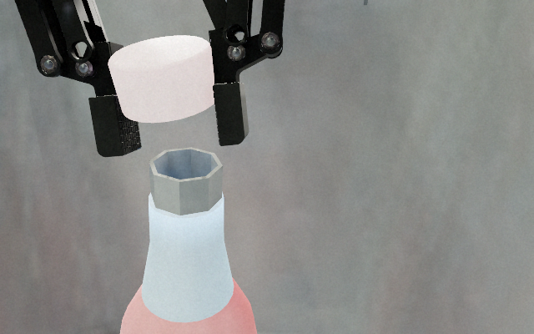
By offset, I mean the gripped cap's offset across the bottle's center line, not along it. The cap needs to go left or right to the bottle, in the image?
Right
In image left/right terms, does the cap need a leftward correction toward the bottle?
No
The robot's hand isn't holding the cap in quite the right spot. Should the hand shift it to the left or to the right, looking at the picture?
It should shift it to the right.
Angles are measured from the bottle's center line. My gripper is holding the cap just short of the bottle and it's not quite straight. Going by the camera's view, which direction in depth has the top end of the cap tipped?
Toward the camera
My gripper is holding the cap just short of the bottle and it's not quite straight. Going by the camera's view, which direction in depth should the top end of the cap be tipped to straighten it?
Away from the camera
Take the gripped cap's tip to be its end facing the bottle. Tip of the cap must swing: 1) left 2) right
1
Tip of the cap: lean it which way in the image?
Left
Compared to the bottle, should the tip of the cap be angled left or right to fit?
Left.
